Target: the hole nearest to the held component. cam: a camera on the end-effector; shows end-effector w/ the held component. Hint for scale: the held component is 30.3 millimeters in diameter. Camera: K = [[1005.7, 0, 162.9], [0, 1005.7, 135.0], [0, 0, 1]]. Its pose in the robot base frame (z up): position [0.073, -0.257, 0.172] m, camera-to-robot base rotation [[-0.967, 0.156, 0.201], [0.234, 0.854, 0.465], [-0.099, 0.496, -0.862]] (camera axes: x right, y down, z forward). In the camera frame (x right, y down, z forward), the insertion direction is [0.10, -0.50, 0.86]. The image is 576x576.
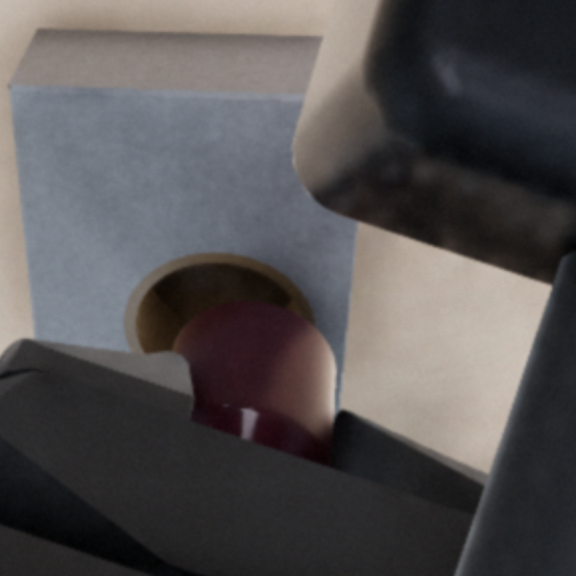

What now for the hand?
Swing the held component's rear end 4° right, pivoting on its leading end. Shift the held component 6.8 mm left and 2.7 mm to the near side. Then slide it straight in.

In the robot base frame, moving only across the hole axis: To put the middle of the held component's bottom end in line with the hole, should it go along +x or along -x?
+x

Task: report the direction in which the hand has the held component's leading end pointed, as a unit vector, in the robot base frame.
[-0.06, 0.04, -1.00]

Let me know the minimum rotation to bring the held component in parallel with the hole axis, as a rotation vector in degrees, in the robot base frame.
[-2, -3, 0]

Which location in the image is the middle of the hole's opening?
[218, 330]

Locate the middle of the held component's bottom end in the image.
[252, 365]

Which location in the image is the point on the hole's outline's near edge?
[221, 262]

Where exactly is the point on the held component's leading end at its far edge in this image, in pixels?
[248, 426]

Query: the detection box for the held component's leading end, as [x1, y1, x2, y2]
[172, 299, 335, 427]

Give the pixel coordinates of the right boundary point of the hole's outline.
[303, 336]

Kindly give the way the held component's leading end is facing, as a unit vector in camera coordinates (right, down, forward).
[0.16, -0.47, 0.87]

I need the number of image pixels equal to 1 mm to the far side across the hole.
4.1

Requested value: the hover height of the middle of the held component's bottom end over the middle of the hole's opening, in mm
6.1

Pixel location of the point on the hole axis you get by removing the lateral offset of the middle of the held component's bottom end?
[217, 351]

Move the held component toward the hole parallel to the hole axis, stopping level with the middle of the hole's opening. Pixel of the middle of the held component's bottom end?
[253, 343]
